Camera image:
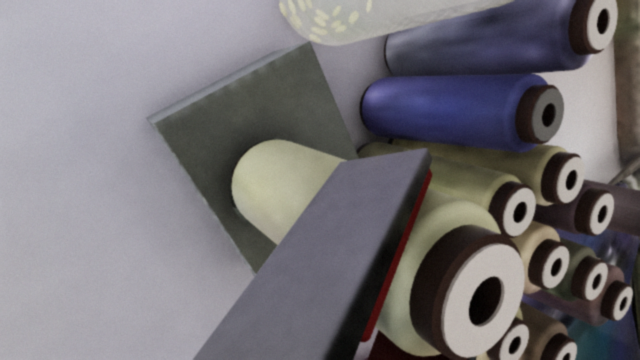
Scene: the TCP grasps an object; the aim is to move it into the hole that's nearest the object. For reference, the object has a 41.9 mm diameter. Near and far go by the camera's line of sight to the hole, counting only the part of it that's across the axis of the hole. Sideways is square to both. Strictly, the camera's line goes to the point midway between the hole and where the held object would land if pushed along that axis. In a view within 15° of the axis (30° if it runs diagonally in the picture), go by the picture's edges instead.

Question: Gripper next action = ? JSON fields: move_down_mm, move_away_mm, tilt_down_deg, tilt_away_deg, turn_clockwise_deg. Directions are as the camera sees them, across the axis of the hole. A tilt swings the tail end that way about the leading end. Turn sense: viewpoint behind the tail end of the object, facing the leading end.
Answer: {"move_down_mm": 0.5, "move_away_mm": 5.8, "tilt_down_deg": 1, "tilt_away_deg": 1, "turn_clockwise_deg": 0}
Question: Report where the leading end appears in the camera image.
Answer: (270, 181)
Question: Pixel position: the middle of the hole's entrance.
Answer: (275, 185)
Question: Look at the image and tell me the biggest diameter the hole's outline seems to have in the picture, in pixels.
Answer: 93 px
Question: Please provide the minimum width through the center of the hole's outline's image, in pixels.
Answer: 84 px
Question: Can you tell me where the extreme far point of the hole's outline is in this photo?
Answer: (309, 204)
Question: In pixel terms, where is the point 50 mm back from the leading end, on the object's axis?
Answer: (318, 207)
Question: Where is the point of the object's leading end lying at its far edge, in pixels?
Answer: (300, 198)
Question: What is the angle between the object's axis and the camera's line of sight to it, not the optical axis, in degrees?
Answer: 23°
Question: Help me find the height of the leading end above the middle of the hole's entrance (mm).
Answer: 5.4 mm
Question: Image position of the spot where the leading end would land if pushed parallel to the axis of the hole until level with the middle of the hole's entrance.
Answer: (266, 178)
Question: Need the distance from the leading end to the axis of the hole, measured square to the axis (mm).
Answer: 5.8 mm
